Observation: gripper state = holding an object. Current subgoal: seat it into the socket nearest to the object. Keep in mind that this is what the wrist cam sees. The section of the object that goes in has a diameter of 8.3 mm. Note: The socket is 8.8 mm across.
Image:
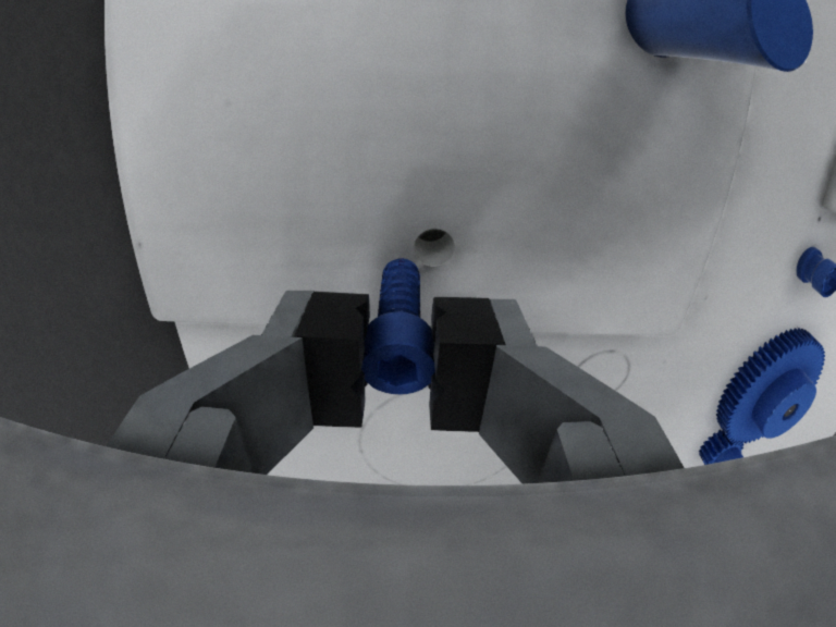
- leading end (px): (401, 274)
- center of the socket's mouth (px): (434, 248)
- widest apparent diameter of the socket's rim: 40 px
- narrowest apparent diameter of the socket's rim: 36 px
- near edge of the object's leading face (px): (399, 258)
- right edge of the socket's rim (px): (454, 246)
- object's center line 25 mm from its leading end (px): (399, 355)
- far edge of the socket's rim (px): (435, 266)
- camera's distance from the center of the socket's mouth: 9.3 cm
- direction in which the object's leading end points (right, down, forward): [-0.01, -0.64, 0.77]
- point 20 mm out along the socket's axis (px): (441, 294)
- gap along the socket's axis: 3 mm
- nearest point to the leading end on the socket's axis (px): (435, 254)
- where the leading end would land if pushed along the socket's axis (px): (401, 266)
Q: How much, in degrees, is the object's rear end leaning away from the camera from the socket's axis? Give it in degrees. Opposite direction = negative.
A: 6.1
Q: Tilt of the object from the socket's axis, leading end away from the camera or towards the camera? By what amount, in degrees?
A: towards, 6.1°
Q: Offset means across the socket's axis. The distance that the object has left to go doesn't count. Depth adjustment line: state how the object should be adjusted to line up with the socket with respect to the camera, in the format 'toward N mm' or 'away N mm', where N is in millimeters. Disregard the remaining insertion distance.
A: toward 4 mm
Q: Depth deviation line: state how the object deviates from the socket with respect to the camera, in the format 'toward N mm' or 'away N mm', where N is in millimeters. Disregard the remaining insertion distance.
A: away 4 mm
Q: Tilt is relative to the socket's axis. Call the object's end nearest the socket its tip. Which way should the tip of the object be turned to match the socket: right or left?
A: Left
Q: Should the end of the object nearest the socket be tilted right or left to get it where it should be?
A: left
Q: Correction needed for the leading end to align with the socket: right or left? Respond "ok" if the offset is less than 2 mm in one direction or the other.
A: right
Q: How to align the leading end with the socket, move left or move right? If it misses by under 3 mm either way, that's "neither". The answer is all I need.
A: right
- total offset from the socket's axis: 9 mm
